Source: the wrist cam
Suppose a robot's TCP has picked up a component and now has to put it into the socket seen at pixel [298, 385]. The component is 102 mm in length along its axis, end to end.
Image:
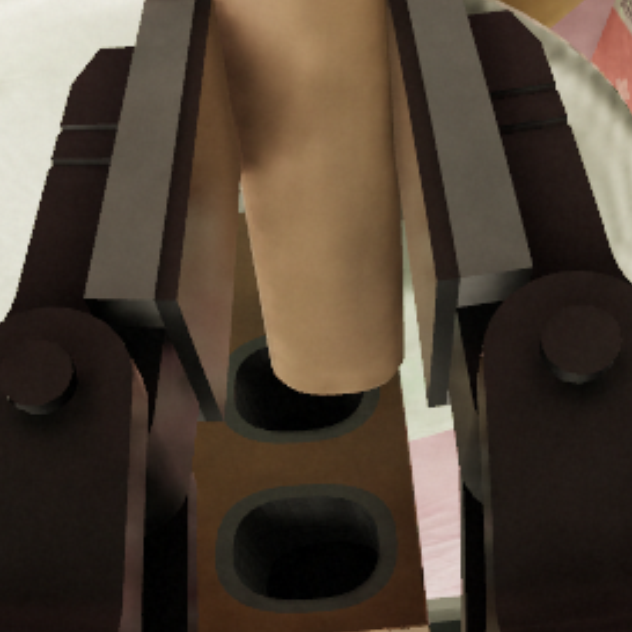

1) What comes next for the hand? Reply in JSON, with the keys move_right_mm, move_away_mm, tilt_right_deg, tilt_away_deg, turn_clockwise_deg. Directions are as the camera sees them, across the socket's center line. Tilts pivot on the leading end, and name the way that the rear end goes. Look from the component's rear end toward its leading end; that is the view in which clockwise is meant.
{"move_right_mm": -6.8, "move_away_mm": 10.5, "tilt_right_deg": -6, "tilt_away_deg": -11, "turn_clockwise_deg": 0}
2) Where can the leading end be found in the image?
[338, 359]
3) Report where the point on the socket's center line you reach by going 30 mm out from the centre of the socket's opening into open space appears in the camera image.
[267, 298]
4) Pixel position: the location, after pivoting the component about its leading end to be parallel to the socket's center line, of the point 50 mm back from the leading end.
[279, 127]
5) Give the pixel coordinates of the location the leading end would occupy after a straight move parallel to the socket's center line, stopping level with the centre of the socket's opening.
[355, 426]
